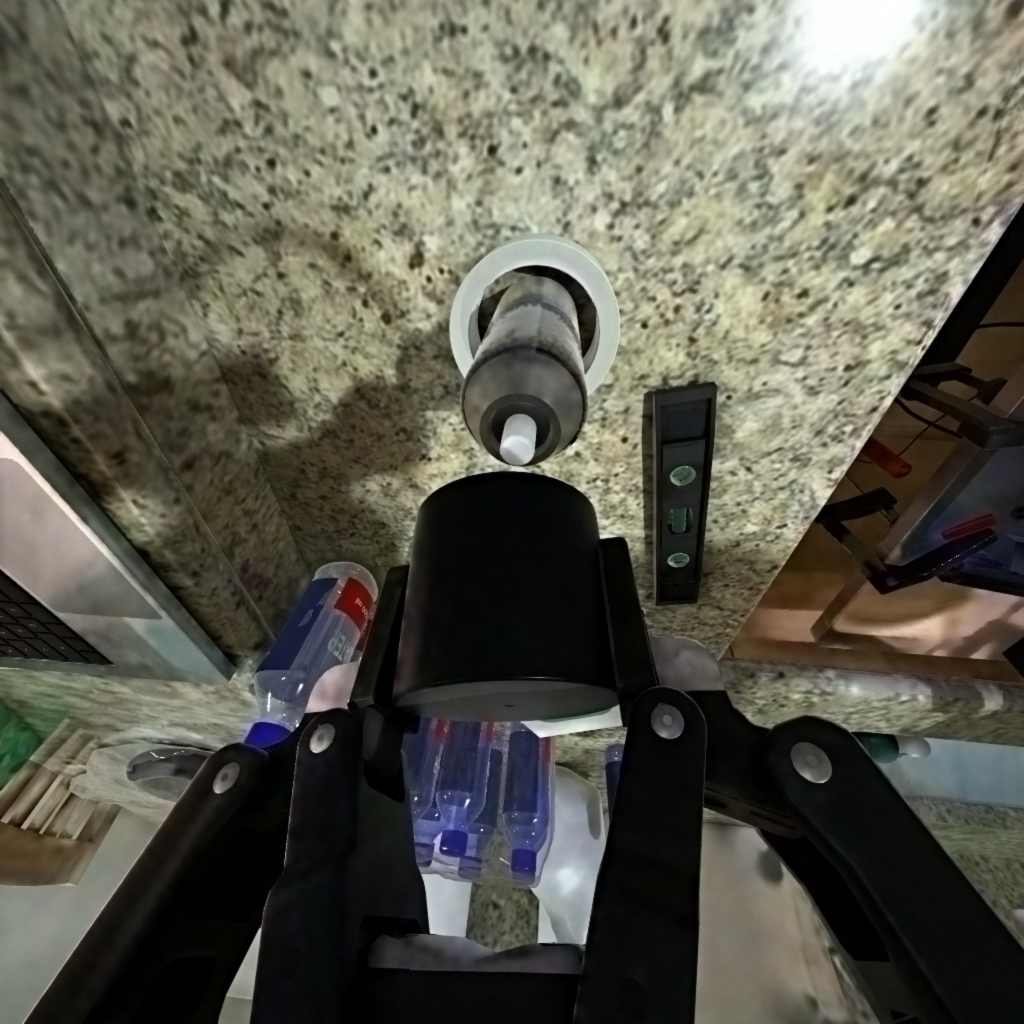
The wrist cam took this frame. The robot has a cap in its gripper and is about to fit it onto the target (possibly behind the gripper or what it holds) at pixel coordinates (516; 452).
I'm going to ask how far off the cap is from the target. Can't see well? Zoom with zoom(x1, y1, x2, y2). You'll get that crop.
zoom(360, 360, 660, 660)
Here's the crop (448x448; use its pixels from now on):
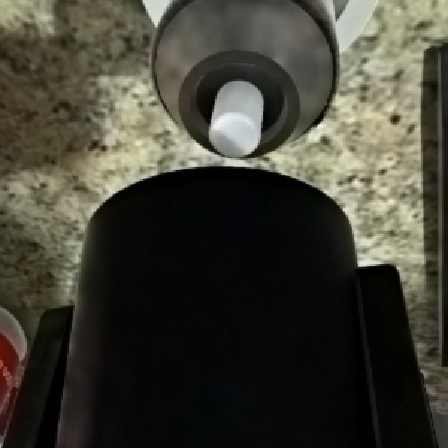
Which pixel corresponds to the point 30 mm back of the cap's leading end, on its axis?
(221, 404)
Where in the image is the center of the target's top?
(234, 138)
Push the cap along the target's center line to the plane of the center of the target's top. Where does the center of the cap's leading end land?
(232, 159)
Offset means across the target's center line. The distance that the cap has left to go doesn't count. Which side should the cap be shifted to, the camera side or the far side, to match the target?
The camera side, 5.8 mm.
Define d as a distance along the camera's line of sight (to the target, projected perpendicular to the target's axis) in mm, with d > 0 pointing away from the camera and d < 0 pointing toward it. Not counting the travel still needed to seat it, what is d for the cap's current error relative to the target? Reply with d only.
5.8
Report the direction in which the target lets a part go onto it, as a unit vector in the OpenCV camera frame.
[0.09, -0.64, 0.76]
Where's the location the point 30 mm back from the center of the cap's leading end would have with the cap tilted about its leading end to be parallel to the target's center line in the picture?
(200, 379)
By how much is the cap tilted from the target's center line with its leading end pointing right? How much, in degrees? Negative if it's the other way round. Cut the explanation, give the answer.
-8
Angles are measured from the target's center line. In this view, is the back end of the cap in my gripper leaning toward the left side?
No
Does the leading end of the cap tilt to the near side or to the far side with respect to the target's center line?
Near side
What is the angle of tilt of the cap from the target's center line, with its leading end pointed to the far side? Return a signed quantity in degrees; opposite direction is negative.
-15
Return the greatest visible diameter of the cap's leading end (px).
268 px
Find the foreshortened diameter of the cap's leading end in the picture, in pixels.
146 px
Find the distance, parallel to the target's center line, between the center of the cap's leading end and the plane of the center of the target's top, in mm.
32.1 mm
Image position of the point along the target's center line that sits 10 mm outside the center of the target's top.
(230, 162)
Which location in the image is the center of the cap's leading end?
(219, 251)
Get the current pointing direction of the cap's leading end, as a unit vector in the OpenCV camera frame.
[-0.02, -0.82, 0.57]
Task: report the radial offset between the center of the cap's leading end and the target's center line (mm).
5.8 mm
